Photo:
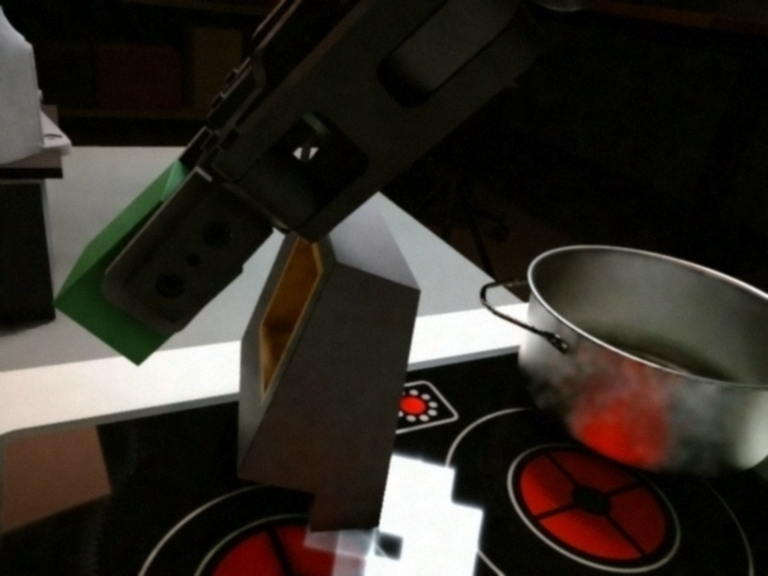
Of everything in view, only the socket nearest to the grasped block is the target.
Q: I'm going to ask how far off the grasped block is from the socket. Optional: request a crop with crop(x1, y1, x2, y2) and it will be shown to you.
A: crop(100, 150, 460, 510)
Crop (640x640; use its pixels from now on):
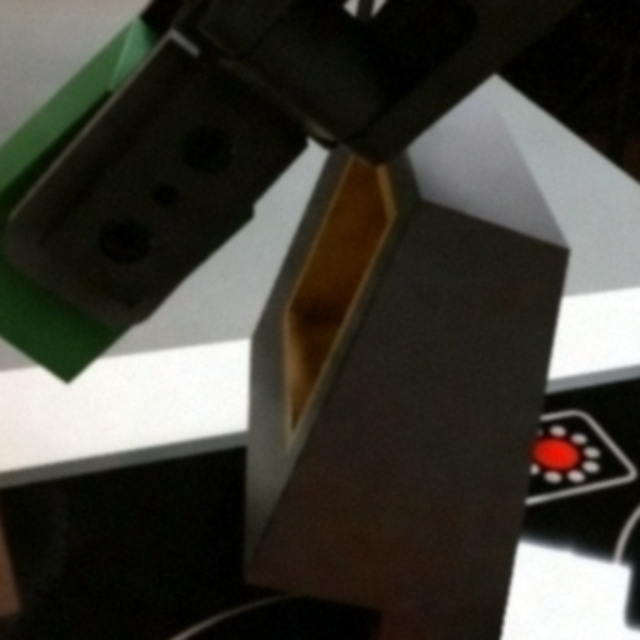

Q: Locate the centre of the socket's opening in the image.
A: [331, 271]

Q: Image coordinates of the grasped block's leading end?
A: [169, 246]

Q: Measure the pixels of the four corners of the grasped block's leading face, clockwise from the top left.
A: [99, 269], [256, 126], [255, 217], [67, 386]

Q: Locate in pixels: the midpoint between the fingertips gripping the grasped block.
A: [107, 191]

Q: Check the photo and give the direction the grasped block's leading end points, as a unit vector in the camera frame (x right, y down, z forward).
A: [0.63, 0.63, 0.45]

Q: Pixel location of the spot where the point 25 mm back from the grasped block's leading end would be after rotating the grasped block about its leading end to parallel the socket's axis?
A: [3, 196]

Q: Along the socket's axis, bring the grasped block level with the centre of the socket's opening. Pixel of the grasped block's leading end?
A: [334, 296]

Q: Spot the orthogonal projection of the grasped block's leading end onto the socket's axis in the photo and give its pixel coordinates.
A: [173, 222]

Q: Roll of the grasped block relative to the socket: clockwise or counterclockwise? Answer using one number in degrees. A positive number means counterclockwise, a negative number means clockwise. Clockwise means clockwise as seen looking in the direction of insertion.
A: 1

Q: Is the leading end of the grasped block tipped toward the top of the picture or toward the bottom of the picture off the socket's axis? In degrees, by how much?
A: Down, 22°

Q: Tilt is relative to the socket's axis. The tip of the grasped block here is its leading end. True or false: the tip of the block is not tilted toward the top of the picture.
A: True

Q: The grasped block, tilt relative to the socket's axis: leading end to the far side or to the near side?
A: Far side

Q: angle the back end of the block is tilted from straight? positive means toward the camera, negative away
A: +11°

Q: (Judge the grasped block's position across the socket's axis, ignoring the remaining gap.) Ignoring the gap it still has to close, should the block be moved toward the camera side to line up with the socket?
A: No

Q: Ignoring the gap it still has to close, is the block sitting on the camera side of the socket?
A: Yes

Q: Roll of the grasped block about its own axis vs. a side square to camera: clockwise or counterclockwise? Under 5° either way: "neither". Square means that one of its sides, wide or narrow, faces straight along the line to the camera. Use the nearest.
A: Clockwise
